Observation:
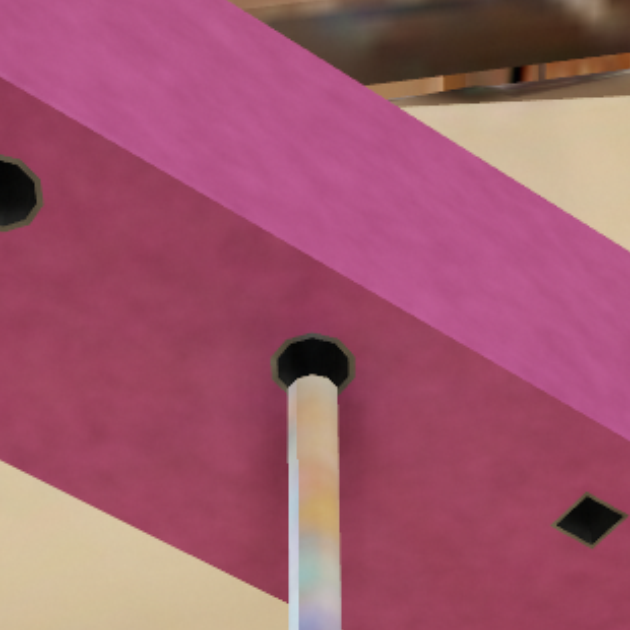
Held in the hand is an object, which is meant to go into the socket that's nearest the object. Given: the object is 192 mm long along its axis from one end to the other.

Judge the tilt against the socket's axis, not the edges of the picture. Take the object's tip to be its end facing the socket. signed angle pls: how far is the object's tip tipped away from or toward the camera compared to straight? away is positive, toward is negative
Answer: -6°
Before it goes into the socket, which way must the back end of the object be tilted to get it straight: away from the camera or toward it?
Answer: The back end must be tilted 6° toward the camera.
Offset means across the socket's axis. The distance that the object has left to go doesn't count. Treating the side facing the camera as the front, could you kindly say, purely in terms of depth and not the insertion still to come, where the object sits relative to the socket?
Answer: Behind it
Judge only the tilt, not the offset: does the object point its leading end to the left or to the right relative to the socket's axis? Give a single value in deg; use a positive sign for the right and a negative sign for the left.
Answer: 0
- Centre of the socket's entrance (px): (313, 367)
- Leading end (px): (312, 384)
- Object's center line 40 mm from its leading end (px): (315, 628)
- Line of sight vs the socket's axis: 38°
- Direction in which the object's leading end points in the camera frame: [0.03, -0.81, 0.58]
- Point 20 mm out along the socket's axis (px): (313, 471)
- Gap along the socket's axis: 1.3 mm
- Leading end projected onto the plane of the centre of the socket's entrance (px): (312, 377)
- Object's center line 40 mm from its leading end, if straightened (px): (312, 604)
